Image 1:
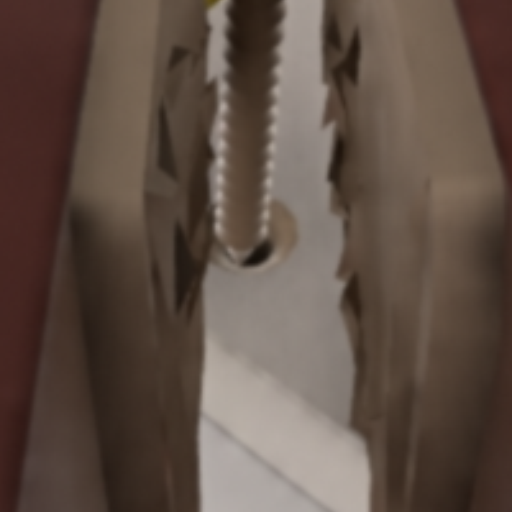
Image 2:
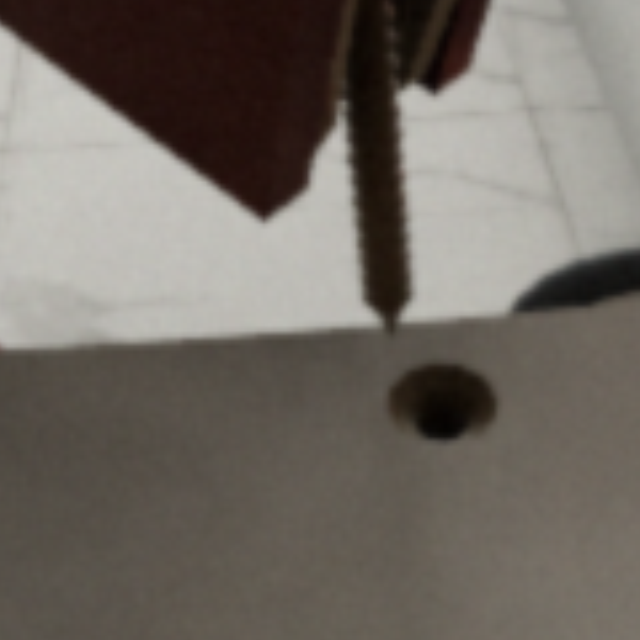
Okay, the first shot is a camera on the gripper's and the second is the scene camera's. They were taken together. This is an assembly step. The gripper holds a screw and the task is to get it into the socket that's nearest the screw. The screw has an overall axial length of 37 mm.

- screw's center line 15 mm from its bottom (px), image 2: (378, 185)
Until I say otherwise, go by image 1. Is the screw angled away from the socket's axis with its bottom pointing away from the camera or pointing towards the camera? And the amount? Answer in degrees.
1° away
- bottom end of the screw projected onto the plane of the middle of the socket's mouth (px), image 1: (240, 289)
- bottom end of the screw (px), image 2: (391, 337)
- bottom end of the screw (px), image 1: (238, 268)
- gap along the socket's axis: 0.28 cm
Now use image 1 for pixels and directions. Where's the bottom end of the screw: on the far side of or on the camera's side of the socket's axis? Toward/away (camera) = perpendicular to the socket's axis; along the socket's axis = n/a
camera's side
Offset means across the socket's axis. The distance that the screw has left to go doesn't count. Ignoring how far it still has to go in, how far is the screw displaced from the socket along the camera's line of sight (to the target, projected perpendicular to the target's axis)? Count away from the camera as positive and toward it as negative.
-5.1 mm
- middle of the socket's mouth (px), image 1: (248, 232)
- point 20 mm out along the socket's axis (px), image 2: (452, 187)
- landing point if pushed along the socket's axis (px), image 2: (391, 363)
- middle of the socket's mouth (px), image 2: (442, 403)
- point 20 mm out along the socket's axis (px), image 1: (234, 52)
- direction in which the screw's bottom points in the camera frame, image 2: [0.04, 0.75, 0.66]
